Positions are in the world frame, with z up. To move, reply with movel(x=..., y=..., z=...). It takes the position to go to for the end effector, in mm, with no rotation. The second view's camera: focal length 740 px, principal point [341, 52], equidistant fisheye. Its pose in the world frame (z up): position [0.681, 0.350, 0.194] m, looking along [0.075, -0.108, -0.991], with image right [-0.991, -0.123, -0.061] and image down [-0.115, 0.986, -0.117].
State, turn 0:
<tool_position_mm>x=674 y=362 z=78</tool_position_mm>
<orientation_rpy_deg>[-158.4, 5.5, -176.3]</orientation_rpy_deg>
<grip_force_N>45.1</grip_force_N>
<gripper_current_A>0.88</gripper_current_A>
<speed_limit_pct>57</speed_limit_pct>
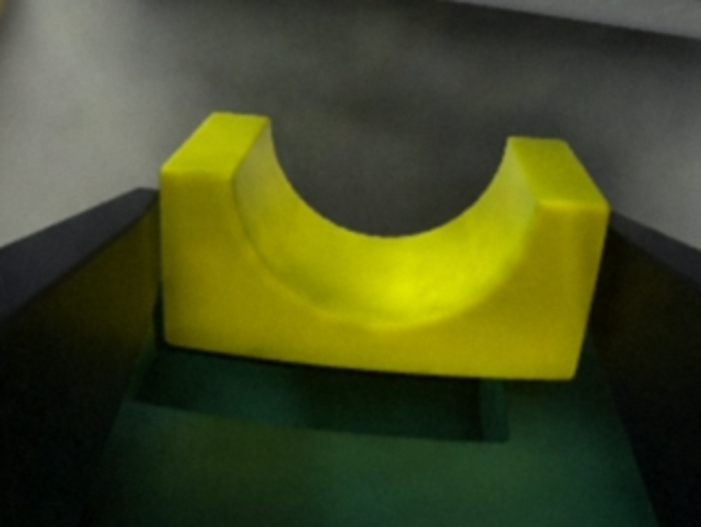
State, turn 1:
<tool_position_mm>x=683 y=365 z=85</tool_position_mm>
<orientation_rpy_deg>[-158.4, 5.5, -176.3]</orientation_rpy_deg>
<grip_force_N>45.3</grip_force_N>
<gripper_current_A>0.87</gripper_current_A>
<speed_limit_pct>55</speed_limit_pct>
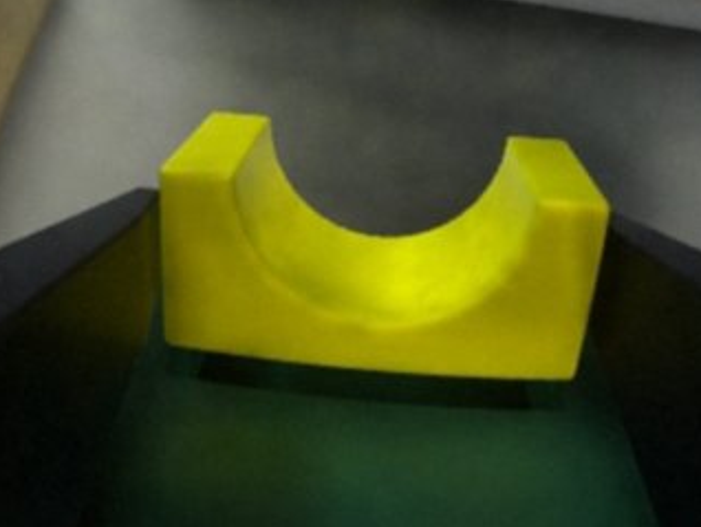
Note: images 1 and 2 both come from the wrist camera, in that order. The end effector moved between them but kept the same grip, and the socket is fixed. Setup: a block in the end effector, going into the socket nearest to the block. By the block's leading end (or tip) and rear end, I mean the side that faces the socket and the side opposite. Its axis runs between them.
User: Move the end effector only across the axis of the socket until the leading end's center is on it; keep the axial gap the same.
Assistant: movel(x=683, y=364, z=82)
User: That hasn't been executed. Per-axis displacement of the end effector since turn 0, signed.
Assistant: x=9 y=3 z=7
